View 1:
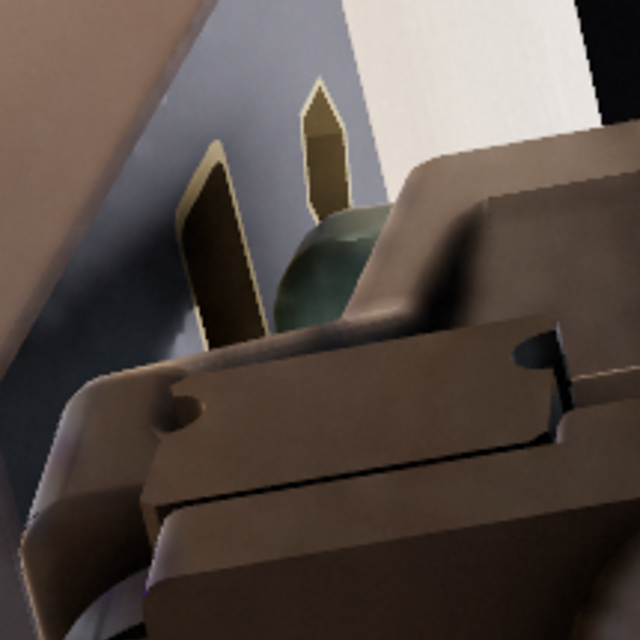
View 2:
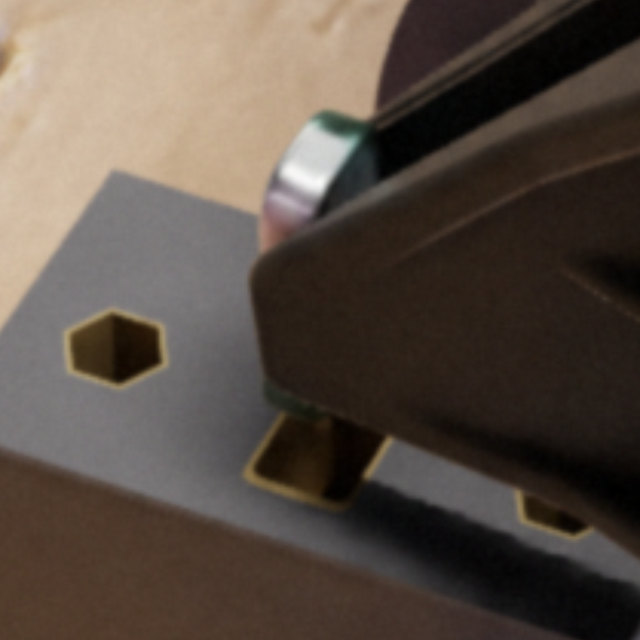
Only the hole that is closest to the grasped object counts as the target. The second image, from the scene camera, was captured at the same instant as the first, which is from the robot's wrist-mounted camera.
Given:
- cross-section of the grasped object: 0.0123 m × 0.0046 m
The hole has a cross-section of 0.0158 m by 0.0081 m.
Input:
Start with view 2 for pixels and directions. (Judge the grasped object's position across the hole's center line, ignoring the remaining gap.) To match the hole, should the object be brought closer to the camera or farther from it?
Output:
Closer

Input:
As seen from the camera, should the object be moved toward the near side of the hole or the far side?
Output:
near

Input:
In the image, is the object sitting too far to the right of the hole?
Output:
No

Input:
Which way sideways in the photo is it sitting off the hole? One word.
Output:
left

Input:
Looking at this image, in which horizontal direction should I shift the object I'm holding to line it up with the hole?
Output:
To the right.

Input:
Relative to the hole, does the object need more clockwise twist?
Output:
No.
